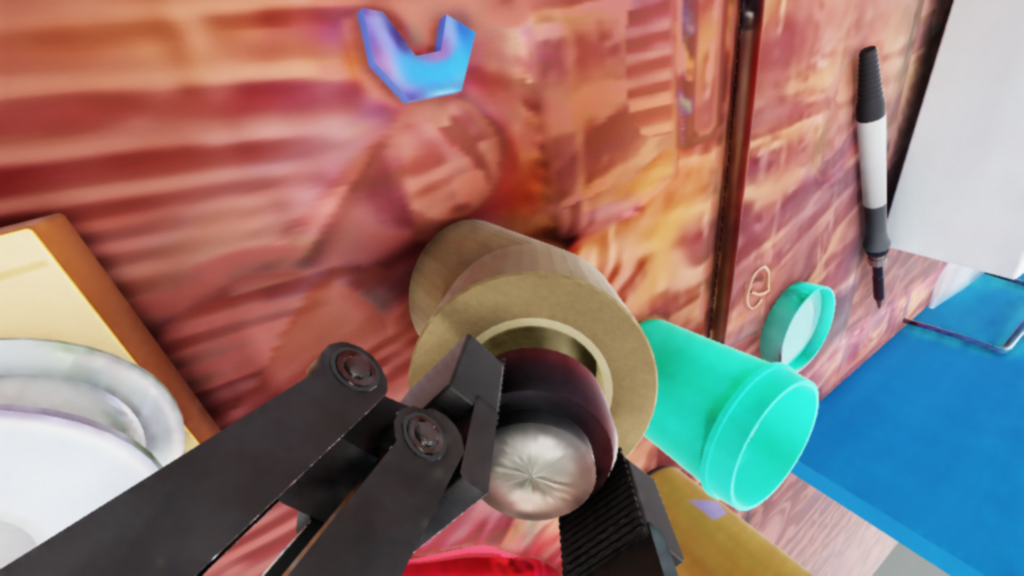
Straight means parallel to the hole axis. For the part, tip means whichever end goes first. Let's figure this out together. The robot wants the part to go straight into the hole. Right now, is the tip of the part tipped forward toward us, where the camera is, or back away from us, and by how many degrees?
Forward toward us, 5.9 degrees.
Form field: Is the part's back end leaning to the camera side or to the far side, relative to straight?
The back end leans 5.9° to the far side.
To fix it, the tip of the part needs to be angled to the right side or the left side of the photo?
It needs to be angled to the left side.
